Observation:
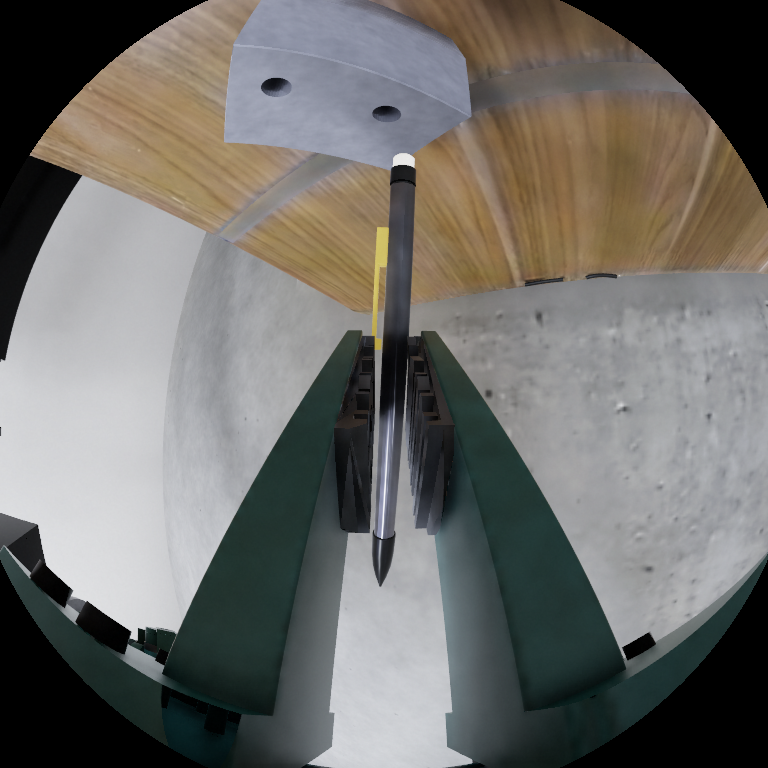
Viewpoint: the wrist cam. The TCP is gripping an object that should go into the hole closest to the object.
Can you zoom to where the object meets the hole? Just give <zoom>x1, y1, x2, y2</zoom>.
<zoom>330, 60, 480, 210</zoom>
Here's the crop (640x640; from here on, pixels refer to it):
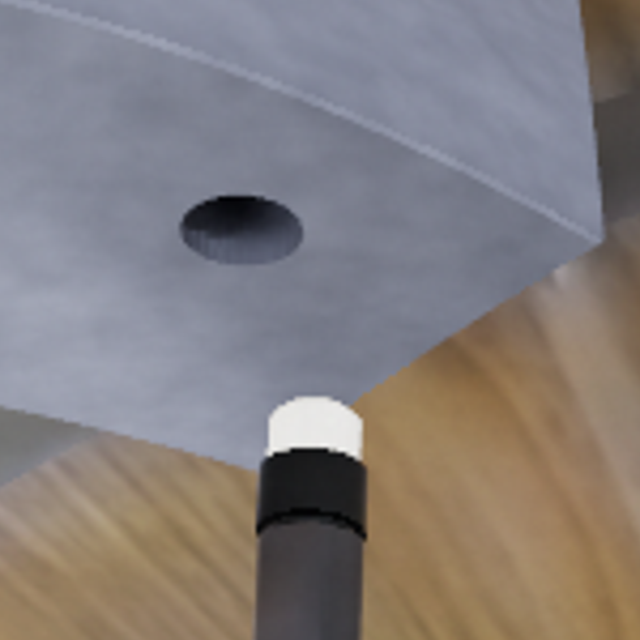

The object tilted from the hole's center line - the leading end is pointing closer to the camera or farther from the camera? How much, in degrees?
1° closer
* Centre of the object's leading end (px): (315, 414)
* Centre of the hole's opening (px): (241, 231)
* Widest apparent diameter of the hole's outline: 123 px
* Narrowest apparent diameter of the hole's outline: 70 px
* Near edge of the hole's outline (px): (242, 194)
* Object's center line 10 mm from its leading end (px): (310, 533)
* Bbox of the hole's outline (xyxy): [180, 195, 303, 265]
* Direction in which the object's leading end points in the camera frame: [0.05, -0.97, -0.22]
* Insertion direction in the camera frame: [0.06, -0.98, -0.20]
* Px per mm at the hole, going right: 13.7
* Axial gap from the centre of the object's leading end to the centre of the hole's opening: 1.82 cm
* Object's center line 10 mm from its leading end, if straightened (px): (309, 532)
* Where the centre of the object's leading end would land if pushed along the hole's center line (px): (323, 233)
